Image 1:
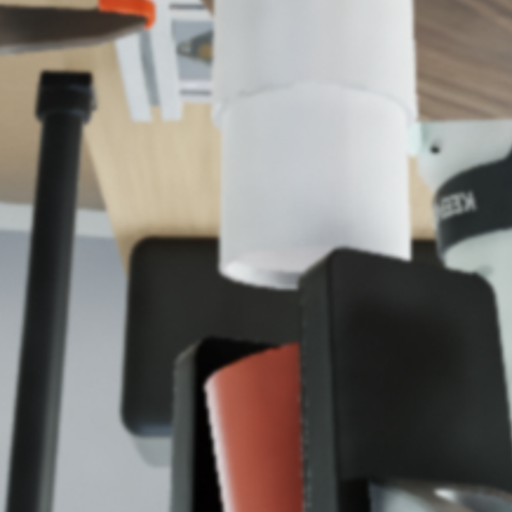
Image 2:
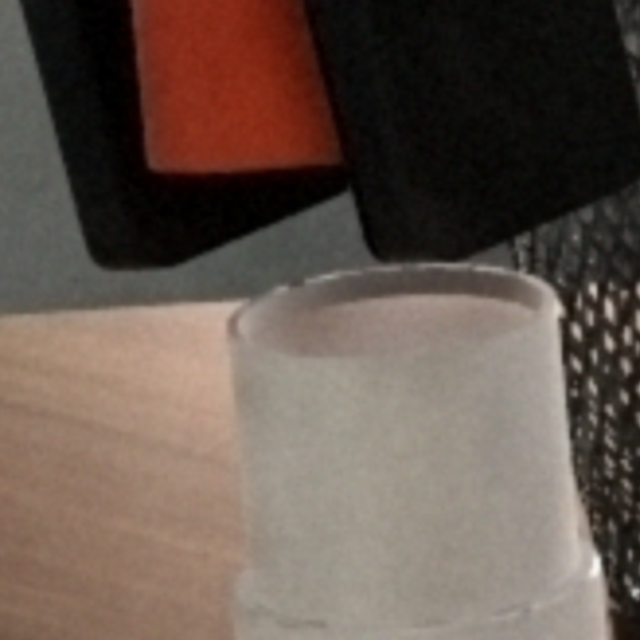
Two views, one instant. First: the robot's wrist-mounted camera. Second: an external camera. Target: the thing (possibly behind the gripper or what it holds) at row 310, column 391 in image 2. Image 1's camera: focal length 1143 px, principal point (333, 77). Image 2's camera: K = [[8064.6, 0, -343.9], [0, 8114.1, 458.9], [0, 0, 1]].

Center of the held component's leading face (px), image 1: (321, 363)
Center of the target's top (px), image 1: (315, 270)
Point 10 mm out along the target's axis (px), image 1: (316, 354)
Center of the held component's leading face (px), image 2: (339, 149)
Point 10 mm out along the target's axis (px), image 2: (378, 171)
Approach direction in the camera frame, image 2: [0.11, 0.95, 0.28]
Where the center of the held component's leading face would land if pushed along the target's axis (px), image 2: (354, 308)
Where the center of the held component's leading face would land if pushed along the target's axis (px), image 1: (320, 264)

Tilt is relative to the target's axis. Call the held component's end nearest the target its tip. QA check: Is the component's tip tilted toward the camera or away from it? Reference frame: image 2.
The tip is tilted 11° toward the camera.

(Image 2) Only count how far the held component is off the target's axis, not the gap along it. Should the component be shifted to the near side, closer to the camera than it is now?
Yes

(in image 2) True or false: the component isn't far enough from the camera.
False
